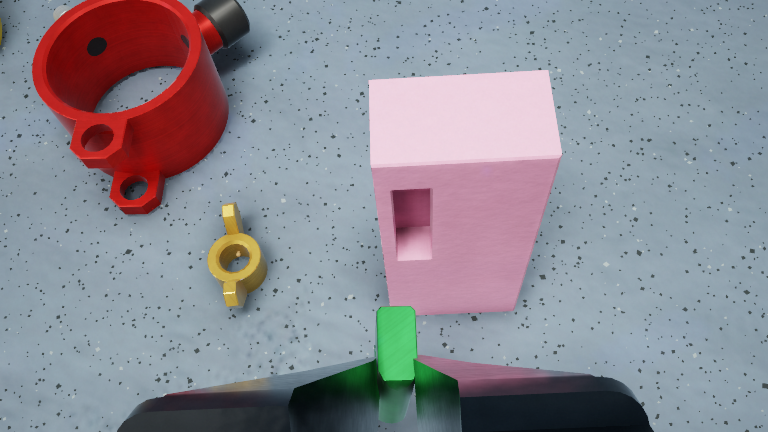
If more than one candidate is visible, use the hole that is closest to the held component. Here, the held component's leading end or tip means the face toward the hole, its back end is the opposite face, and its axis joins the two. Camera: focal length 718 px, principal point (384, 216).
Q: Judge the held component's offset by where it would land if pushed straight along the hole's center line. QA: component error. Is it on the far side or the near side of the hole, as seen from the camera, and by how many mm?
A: Near side, 3 mm
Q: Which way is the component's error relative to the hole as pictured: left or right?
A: Left
